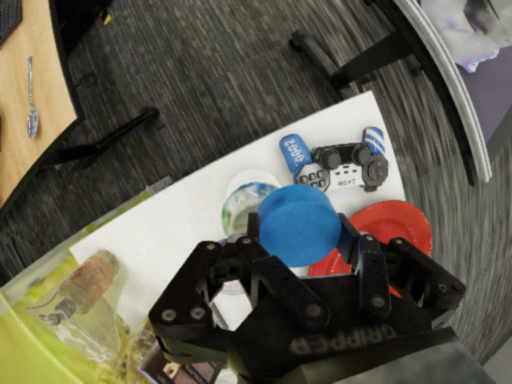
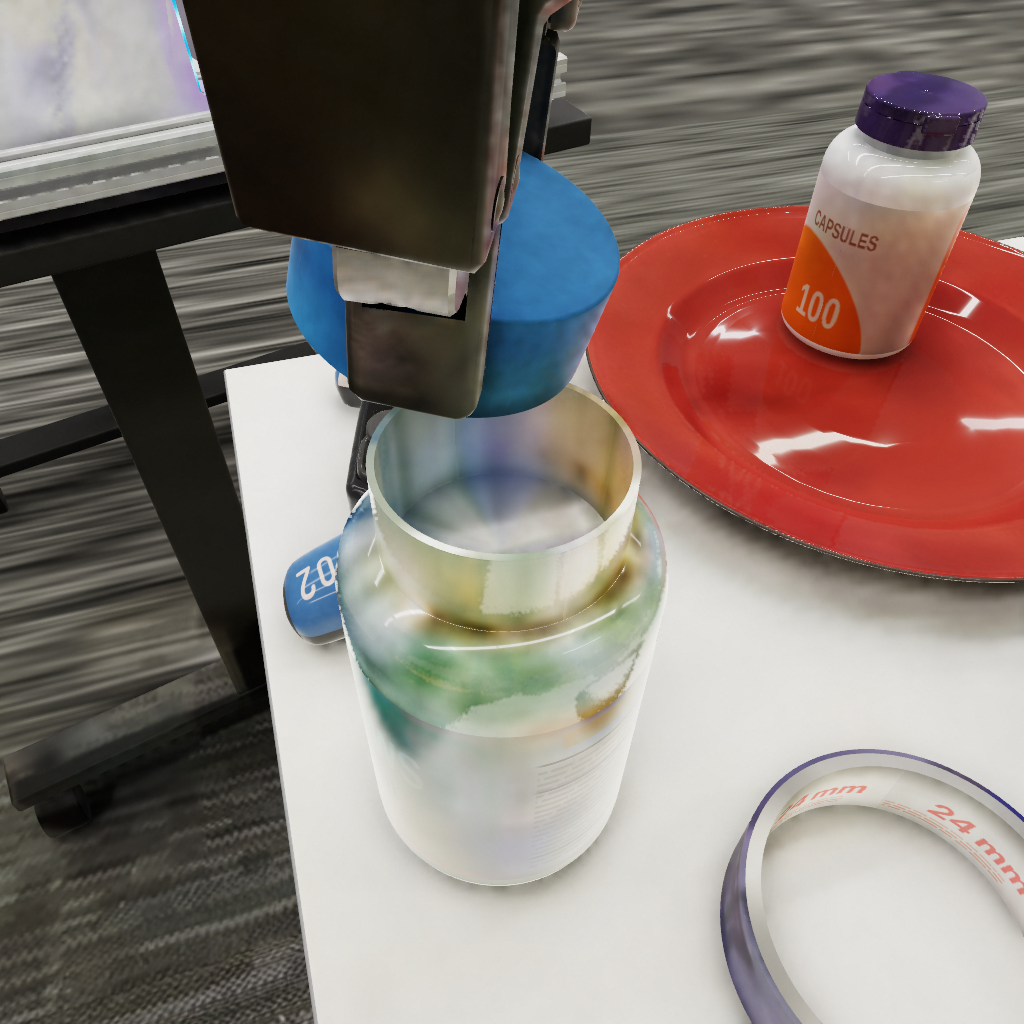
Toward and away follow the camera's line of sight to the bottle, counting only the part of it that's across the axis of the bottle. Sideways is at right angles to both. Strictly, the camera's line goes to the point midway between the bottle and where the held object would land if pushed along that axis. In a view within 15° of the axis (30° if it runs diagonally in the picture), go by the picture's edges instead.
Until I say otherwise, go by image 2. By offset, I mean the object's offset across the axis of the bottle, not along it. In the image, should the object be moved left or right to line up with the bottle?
Right
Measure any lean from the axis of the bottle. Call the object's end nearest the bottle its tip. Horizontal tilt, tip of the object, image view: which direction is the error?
Left
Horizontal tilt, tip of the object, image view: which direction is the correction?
Right
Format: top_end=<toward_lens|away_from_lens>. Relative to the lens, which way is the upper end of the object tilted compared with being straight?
top_end=toward_lens
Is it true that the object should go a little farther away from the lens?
No
